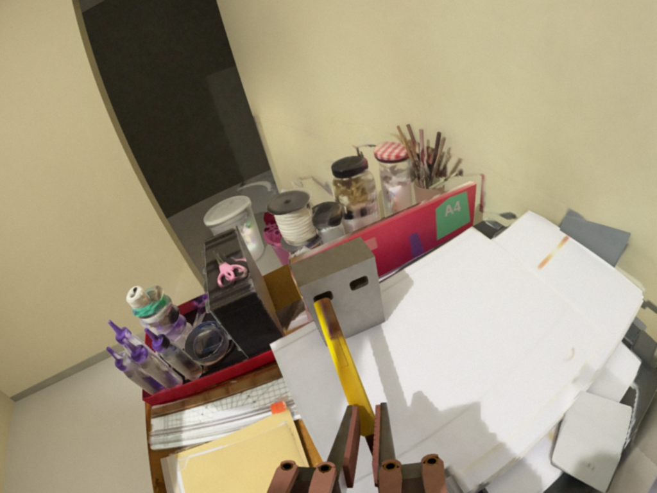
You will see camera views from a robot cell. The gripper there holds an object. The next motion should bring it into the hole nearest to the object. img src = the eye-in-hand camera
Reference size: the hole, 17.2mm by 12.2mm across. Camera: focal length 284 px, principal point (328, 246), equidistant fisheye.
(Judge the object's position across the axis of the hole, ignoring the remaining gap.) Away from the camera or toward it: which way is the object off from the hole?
toward
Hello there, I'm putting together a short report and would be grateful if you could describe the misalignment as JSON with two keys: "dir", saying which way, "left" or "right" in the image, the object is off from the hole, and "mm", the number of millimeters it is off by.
{"dir": "left", "mm": 2.3}
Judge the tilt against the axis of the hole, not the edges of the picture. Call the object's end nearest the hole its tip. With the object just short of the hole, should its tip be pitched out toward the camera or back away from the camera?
Back away from the camera
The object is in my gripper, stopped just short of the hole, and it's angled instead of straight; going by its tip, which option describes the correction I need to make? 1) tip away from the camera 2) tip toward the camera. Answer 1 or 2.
1
